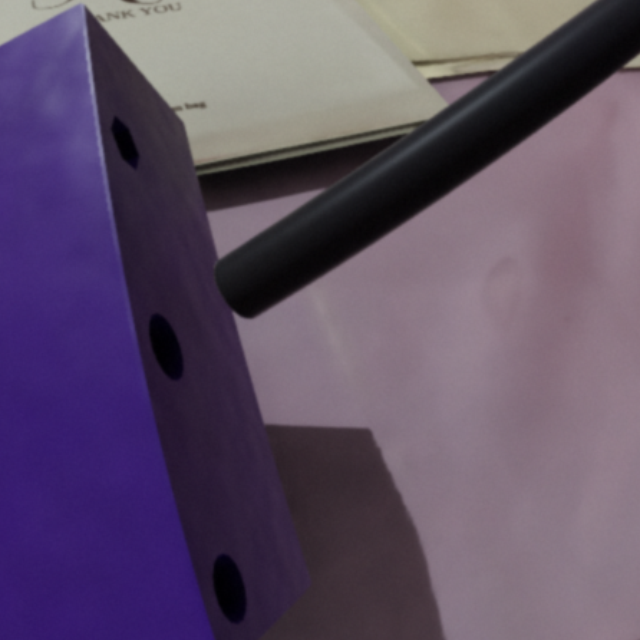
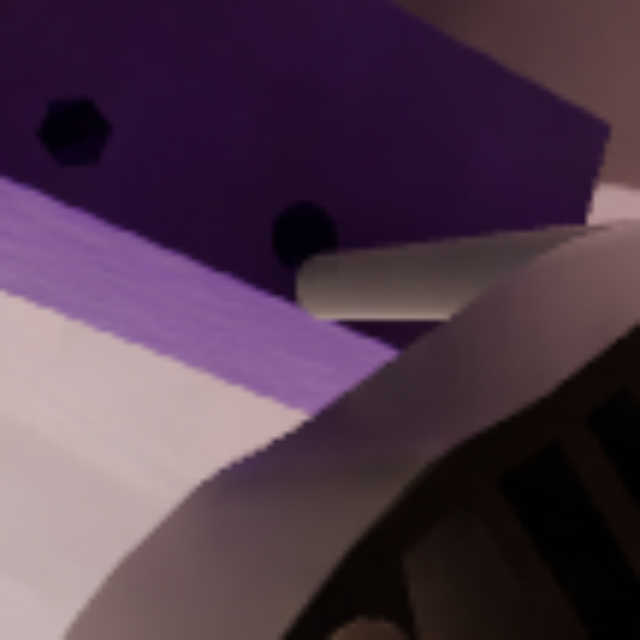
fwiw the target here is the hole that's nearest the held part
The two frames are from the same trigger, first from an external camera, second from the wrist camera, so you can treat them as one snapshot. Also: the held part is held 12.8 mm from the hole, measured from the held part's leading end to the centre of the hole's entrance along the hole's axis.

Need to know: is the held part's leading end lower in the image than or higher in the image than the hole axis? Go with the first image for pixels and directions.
higher
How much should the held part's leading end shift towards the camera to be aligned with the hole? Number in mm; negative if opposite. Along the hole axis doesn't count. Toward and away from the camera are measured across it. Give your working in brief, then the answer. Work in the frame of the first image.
The first image: leading end at (230, 292), hole at (166, 346)
The second image: leading end at (325, 286), hole at (305, 238)
Let g be the gap along the axis, d the offset away from the first image's camera, and s the offset downward in the first image
s ≈ -3.8 mm
In the first image it looks 8.9 mm out along the axis: 0.93 g + 0.38 d + 0.01 s = 8.9
In the second image it looks 6.2 mm across the axis (down is positive): -0.95 d + 0.3 s = 6.2
Solving: g = 12.8 mm, d = -7.7 mm
So: -7.7
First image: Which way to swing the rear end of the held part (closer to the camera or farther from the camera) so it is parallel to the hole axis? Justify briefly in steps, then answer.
If it were straight, the held part would be seen about 75° from end-on
It's seen about 70° from end-on
Its rear end leans 75 - 70 = 5° closer to the camera, so its leading end points farther from the camera
So: farther
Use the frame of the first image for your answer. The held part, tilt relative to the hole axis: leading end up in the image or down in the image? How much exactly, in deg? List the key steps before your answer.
Leading end at (230, 292)
50 mm back along its center line: (591, 46)
If it were straight, that would be at (623, 131)
The difference has a component of 85.8 px up in the image
At about 8.67 px/mm, that's 85.8 / 8.67 = 9.9 mm
Its rear end leans asin(9.9 / 50) = 11° that way, so its leading end points down in the image
So: down, 11°
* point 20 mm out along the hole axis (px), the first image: (308, 298)
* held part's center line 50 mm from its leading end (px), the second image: (483, 278)
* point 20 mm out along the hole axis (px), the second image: (385, 219)
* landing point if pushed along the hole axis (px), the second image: (275, 296)
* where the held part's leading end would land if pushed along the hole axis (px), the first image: (134, 325)
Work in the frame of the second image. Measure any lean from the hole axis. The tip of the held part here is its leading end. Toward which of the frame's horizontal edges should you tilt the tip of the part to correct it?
Toward the bottom edge
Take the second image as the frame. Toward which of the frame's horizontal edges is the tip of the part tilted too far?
Toward the top edge
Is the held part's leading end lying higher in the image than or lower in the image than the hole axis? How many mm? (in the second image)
lower, 6.4 mm
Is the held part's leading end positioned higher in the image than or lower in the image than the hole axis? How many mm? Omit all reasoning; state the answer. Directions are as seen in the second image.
lower, 6.4 mm
